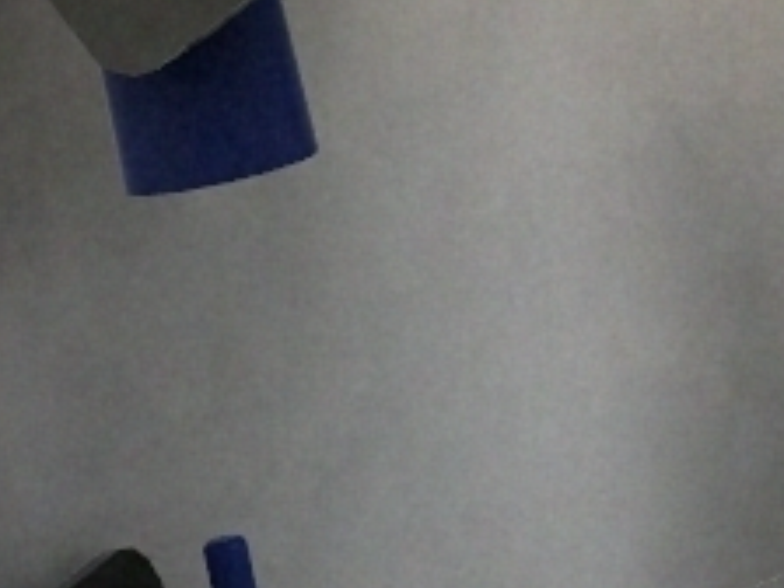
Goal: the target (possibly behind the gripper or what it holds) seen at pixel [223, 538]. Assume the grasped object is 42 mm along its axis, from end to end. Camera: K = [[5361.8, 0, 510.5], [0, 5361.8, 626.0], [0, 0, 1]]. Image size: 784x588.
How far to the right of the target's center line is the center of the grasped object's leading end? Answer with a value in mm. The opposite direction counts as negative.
8.0
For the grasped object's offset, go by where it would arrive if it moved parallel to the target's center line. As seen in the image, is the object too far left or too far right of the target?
Too far right
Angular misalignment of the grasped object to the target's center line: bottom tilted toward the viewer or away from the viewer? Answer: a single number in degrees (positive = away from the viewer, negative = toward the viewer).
0
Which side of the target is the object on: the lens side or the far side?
the lens side
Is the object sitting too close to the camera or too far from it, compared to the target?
Too close
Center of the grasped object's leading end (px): (222, 170)
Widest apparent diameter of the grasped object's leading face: 198 px
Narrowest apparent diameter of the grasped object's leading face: 26 px
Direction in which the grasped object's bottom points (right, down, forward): [0.21, 0.95, 0.22]
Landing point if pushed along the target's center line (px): (305, 525)
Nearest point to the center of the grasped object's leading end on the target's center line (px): (139, 185)
